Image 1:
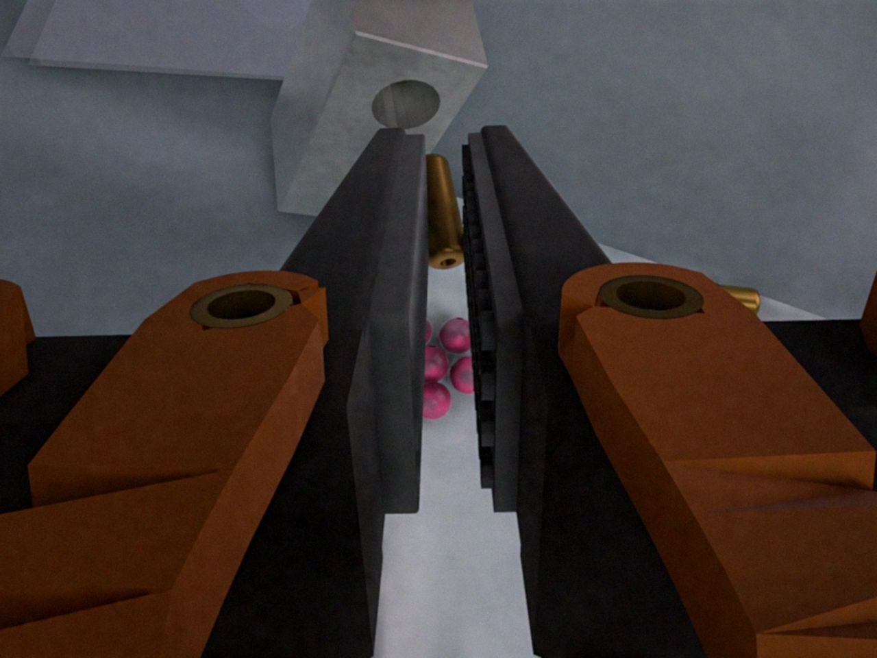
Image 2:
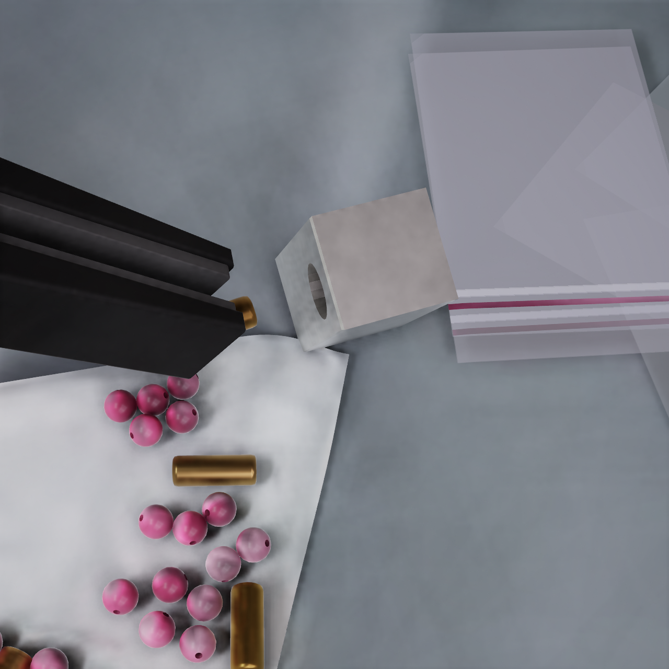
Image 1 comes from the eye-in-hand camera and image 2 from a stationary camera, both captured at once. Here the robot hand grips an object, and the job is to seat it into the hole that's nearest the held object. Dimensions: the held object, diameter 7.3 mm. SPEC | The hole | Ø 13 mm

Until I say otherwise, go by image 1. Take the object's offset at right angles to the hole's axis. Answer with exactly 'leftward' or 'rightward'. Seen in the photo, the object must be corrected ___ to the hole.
leftward
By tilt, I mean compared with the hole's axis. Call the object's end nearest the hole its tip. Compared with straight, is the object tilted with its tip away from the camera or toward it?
It's tilted with its tip toward the camera.
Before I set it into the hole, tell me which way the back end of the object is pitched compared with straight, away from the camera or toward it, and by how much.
Away from the camera by 4°
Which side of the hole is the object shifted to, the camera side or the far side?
The camera side, 2.2 mm.
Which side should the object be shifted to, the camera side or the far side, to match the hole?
The far side, 2.2 mm.
